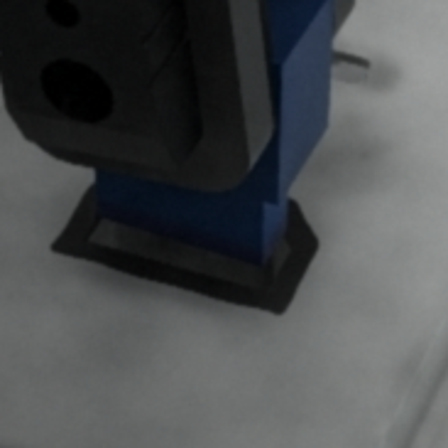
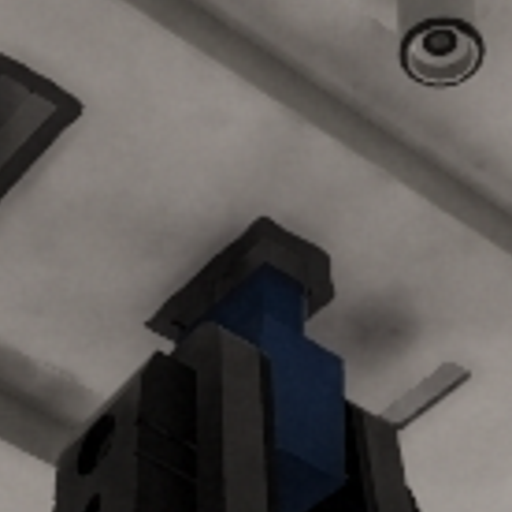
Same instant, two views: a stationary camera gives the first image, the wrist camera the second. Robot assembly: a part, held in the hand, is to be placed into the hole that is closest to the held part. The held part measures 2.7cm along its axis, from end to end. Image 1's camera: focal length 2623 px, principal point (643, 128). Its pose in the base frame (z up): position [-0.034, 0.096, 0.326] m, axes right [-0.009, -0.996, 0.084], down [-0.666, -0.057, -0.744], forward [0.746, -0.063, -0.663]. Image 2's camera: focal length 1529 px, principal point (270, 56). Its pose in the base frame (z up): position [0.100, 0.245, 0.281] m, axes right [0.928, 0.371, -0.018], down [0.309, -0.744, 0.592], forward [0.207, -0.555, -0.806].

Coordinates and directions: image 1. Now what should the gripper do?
It's lined up and straight, so guide it straight in.
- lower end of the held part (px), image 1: (196, 215)
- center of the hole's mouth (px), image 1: (198, 231)
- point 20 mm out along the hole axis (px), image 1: (192, 69)
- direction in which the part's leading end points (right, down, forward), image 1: [-0.11, 0.75, 0.66]
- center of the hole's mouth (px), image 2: (248, 301)
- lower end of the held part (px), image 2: (245, 314)
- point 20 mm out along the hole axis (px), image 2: (242, 434)
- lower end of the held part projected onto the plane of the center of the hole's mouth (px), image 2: (246, 299)
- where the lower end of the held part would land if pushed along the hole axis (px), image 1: (197, 233)
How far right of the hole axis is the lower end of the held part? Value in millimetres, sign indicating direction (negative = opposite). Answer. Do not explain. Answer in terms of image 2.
-0.2
